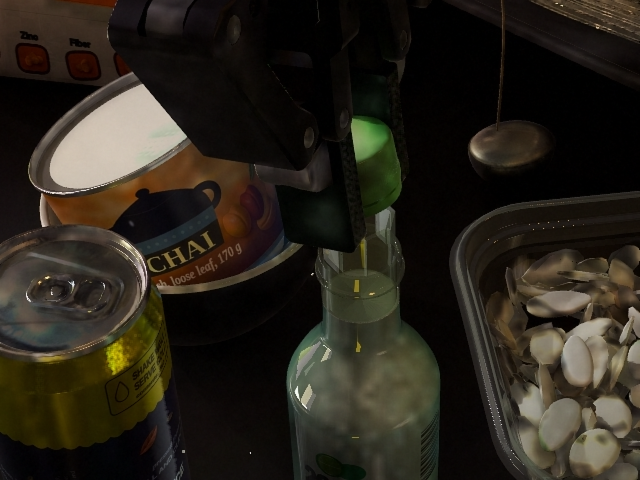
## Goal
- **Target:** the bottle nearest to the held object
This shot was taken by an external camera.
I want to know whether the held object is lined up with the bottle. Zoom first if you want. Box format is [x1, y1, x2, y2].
[270, 120, 410, 260]
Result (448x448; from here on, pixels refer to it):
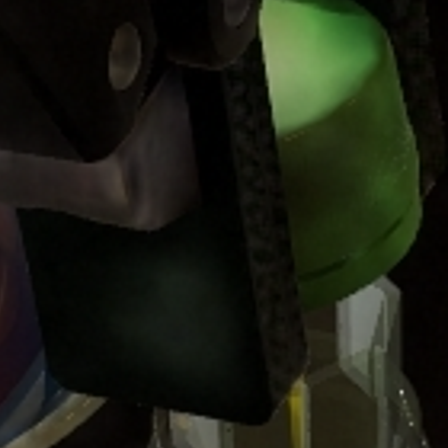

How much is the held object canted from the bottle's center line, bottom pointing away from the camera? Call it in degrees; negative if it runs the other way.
-5

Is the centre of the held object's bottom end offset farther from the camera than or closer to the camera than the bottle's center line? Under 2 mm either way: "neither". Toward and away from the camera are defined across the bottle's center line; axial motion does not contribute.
neither

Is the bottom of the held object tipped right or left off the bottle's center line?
right

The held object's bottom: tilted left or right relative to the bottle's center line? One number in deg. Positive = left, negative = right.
-9

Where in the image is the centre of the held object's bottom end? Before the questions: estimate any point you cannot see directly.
[278, 231]

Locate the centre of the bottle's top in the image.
[283, 309]

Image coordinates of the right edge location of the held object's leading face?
[422, 209]

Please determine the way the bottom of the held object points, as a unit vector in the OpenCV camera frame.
[0.19, 0.78, 0.60]

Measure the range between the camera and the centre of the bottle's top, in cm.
39.4 cm

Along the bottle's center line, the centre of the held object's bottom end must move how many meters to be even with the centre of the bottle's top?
0.009 m

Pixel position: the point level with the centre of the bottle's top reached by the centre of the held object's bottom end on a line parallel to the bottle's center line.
[280, 305]
